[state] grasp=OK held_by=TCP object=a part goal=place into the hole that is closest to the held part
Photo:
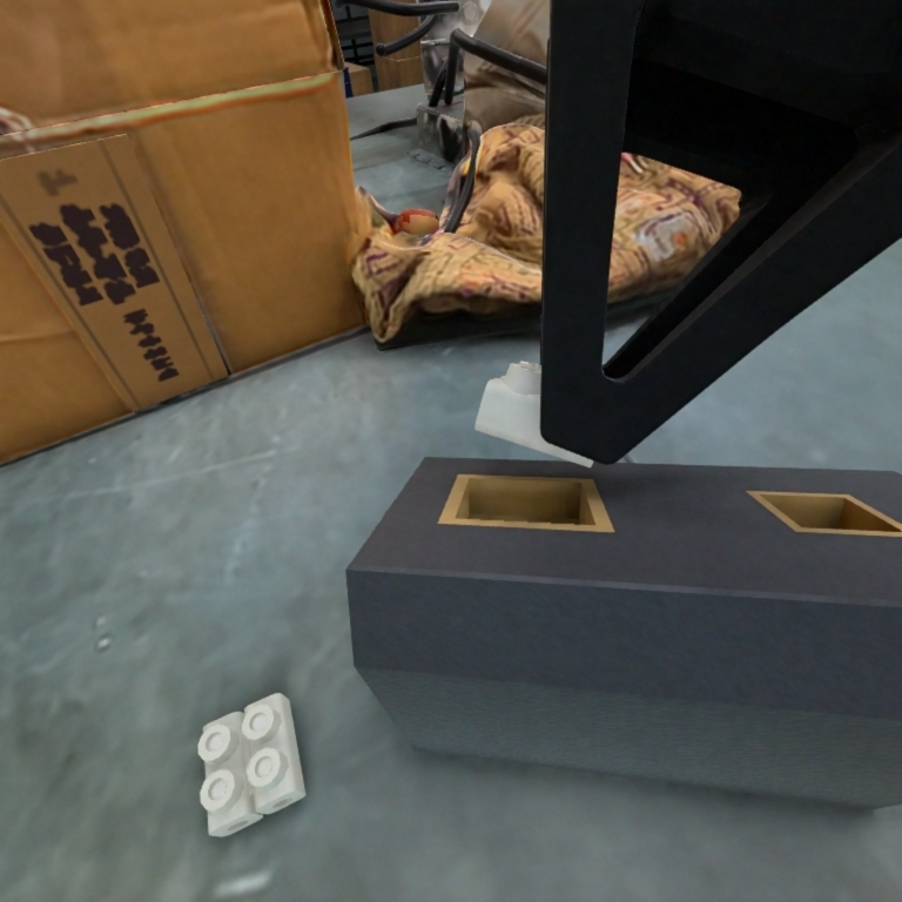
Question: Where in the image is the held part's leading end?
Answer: (537, 440)
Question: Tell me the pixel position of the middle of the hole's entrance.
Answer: (524, 498)
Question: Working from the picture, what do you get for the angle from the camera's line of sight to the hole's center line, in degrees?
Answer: 68
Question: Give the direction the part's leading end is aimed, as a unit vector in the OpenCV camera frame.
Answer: [-0.24, 0.92, 0.30]
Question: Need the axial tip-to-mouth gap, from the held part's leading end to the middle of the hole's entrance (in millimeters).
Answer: 9.5
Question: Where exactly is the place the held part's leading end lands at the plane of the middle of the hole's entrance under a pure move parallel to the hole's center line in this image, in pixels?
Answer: (535, 482)
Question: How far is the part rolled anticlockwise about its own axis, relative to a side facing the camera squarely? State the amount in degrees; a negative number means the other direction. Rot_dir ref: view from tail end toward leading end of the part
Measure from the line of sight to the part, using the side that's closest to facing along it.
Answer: -4
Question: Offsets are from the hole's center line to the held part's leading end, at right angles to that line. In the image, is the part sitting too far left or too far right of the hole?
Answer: Right
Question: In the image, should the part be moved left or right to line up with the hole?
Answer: Left
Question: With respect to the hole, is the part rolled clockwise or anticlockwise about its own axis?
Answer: Clockwise
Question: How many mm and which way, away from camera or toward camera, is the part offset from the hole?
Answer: 10.1 mm away from the camera.
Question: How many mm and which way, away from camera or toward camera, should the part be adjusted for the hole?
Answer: 10.1 mm toward the camera.
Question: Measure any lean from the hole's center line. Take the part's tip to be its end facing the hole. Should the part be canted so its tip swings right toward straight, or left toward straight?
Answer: Right
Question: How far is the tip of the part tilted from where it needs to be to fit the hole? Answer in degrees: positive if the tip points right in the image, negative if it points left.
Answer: -15°
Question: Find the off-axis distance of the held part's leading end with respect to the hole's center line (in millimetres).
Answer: 10.4
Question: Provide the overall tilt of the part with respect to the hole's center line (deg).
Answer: 15
